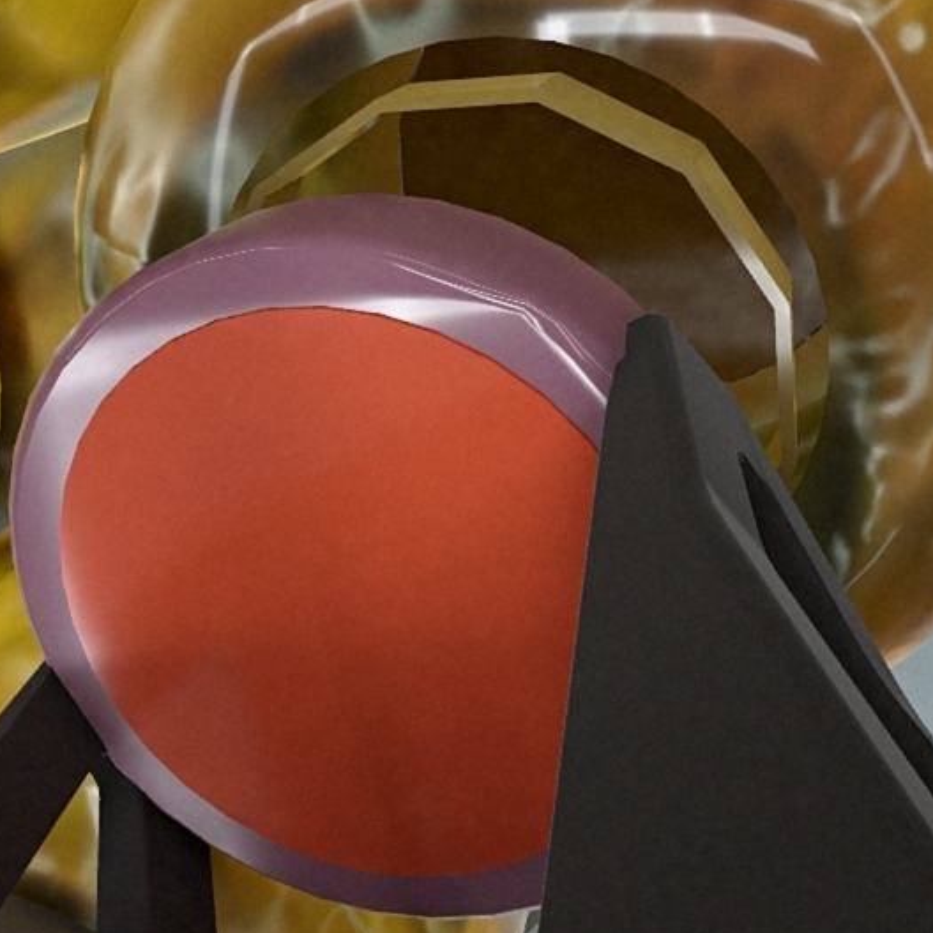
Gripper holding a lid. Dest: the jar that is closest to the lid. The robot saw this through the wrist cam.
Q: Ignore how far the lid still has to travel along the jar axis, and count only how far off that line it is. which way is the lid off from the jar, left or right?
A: left
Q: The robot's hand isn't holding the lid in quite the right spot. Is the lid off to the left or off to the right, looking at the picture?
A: It's off to the left.
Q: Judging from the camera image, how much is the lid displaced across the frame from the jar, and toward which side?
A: 8 mm toward the left
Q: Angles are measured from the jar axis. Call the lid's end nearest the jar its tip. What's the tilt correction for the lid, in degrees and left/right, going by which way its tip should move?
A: 2° left
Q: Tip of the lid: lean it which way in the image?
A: Left
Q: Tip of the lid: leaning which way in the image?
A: Right
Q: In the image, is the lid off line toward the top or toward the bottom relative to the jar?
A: Toward the bottom
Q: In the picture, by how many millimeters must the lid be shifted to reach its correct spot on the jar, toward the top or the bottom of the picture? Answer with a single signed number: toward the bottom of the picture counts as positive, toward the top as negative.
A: -14 mm
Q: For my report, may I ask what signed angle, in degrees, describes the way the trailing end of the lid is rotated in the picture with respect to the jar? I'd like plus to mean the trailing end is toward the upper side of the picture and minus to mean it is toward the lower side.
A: -3°
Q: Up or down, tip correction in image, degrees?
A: Down 3°
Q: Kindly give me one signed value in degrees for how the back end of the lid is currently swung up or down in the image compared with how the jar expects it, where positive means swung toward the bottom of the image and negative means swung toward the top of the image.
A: +3°
